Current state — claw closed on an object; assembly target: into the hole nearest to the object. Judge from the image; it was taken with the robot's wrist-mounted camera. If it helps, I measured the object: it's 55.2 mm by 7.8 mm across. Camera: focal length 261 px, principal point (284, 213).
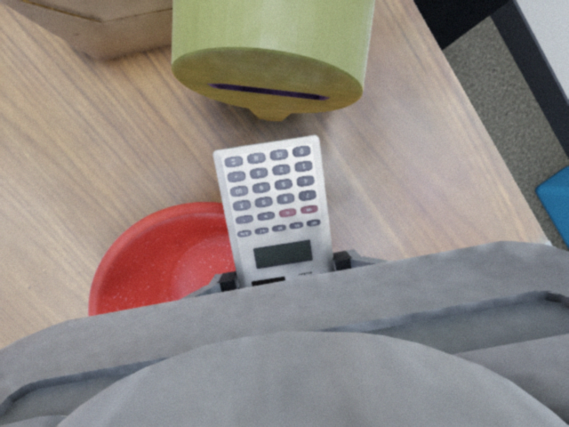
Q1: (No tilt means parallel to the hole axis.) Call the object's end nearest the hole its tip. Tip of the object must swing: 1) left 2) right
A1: 2
